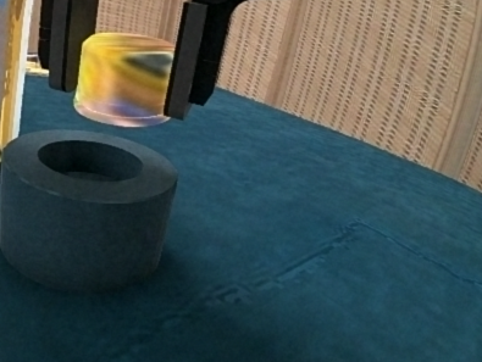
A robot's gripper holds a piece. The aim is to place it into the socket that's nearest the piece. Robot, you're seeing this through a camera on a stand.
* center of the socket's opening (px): (91, 158)
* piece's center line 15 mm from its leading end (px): (128, 66)
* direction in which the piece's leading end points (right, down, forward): [-0.15, 0.90, 0.40]
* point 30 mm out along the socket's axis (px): (103, 79)
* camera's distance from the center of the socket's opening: 14.6 cm
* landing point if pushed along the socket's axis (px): (113, 162)
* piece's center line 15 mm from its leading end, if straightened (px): (130, 65)
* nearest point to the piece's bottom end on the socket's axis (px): (99, 102)
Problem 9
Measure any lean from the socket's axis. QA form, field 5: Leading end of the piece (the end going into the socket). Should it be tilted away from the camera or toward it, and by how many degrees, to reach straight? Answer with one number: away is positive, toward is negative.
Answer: -9°
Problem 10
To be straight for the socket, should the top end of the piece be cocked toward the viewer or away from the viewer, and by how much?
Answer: Away from the viewer, 9°
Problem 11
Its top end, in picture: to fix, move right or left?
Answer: right
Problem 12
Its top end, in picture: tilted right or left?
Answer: left
